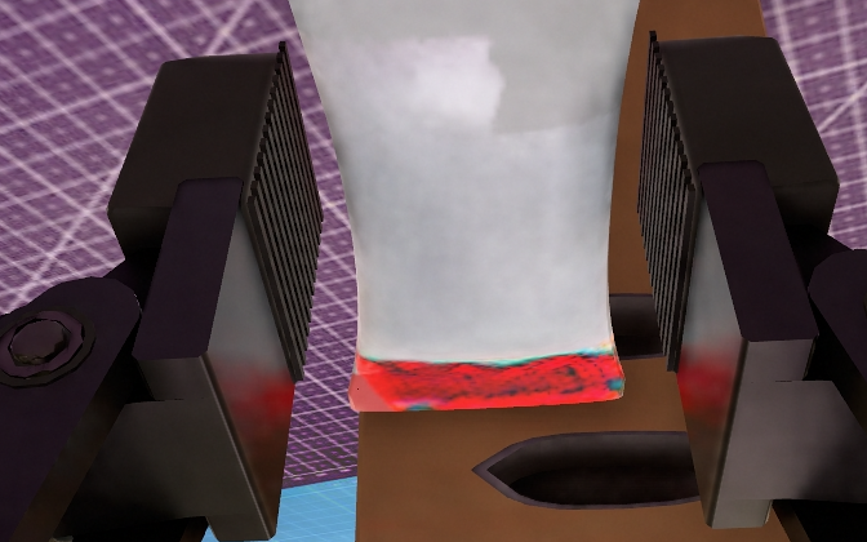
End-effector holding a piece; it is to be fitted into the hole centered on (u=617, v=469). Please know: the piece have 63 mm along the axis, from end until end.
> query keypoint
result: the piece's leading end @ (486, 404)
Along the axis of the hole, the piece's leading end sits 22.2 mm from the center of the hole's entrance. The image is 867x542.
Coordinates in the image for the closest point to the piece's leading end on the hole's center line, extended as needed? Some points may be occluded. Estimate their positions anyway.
(639, 395)
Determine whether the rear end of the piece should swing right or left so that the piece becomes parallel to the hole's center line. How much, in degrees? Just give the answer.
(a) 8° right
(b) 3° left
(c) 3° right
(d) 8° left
c
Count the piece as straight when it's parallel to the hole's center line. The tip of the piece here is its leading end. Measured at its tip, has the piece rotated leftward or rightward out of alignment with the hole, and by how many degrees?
Rightward, 3°
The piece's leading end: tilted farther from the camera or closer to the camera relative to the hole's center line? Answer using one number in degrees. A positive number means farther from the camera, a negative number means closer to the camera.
-10
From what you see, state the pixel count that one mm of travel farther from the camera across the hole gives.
7.9
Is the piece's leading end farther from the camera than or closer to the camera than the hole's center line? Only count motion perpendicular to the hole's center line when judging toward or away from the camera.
Closer
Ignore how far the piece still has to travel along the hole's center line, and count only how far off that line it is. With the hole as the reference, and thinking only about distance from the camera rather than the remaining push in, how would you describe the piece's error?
Closer to the camera than the target
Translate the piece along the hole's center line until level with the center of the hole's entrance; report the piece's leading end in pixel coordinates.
(488, 476)
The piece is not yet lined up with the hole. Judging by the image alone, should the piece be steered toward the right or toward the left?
Toward the right
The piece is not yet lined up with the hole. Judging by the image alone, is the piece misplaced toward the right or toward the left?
Toward the left
